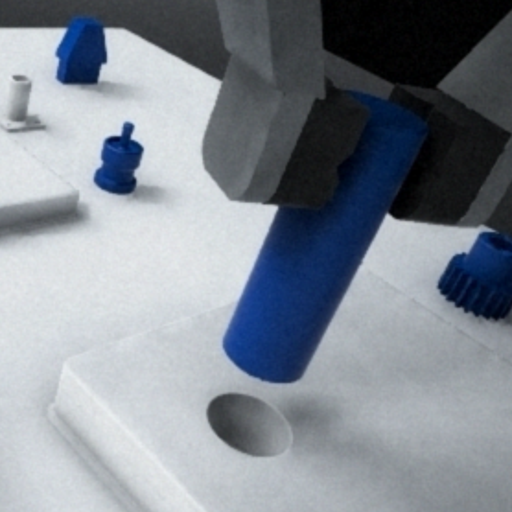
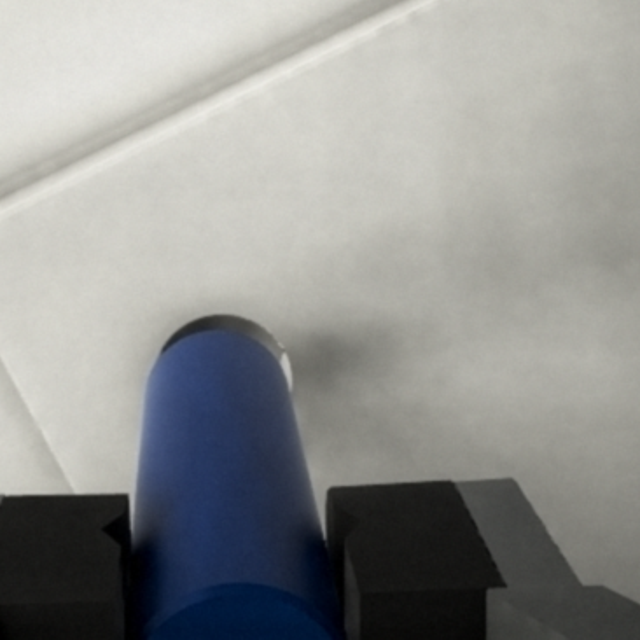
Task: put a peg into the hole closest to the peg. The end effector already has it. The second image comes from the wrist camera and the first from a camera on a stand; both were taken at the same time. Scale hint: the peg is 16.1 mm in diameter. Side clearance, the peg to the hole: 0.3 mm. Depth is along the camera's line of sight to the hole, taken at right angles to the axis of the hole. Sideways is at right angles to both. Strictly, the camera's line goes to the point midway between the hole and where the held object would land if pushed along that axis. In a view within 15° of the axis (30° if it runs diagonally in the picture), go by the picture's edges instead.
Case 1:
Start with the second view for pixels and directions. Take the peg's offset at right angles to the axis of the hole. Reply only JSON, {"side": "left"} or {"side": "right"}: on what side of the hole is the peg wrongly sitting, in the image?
{"side": "left"}

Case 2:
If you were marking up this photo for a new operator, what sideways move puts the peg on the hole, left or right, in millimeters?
Right, 0.7 mm

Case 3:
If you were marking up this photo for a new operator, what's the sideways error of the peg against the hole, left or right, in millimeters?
Left, 0.7 mm

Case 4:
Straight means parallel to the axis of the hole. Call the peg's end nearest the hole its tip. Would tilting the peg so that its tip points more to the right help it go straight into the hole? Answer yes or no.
yes

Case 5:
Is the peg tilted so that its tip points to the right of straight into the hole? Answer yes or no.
no

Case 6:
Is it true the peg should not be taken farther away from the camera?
No
